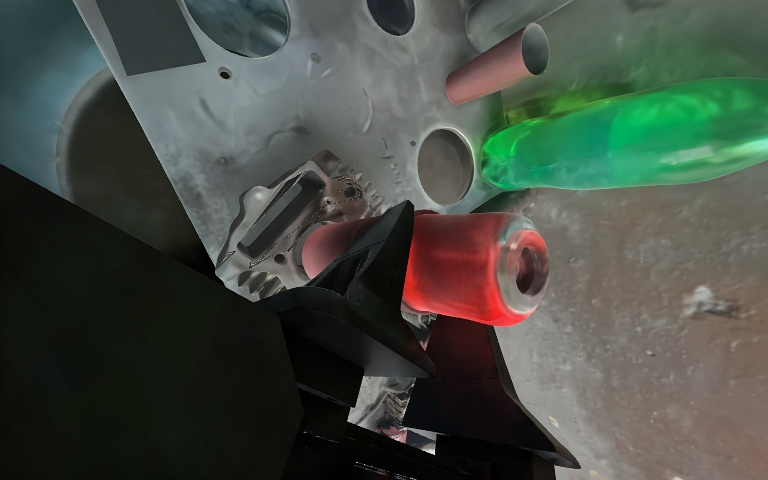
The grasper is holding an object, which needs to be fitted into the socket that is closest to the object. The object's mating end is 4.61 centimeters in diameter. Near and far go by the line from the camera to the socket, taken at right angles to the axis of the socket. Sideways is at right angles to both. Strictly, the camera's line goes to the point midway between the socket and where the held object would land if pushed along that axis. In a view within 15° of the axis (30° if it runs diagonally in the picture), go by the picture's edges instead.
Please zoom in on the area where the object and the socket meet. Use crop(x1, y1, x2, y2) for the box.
crop(200, 110, 570, 480)
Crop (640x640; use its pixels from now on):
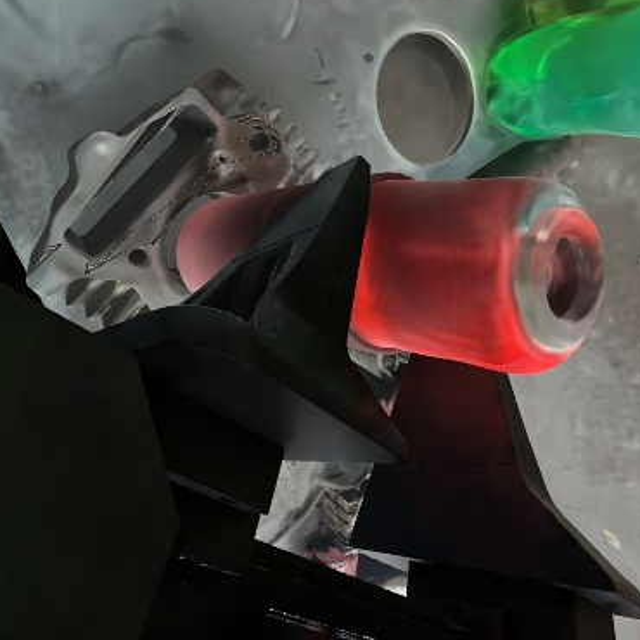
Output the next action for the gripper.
Tilt the object's tail end 10° down in the image and 2° closer to the camera, pivoting on its leading end. Shift the object 0.001 m closer to the camera. Then guide it straight in.
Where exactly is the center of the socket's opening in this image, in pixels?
x=222, y=247
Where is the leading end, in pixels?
x=230, y=251
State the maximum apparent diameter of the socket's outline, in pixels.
110 px
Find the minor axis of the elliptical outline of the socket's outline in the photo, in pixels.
102 px
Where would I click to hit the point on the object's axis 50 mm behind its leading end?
x=296, y=256
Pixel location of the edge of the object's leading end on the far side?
x=272, y=273
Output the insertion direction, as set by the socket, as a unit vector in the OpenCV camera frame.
[-0.50, -0.12, 0.86]
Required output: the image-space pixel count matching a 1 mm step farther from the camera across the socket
2.2
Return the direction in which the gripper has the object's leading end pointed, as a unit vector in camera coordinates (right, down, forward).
[-0.59, 0.02, 0.80]
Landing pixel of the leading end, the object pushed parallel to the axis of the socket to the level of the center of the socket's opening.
x=223, y=248
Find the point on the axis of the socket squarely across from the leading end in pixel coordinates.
x=229, y=251
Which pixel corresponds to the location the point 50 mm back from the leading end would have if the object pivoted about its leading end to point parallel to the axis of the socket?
x=281, y=277
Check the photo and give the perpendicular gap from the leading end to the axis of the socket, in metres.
0.001 m
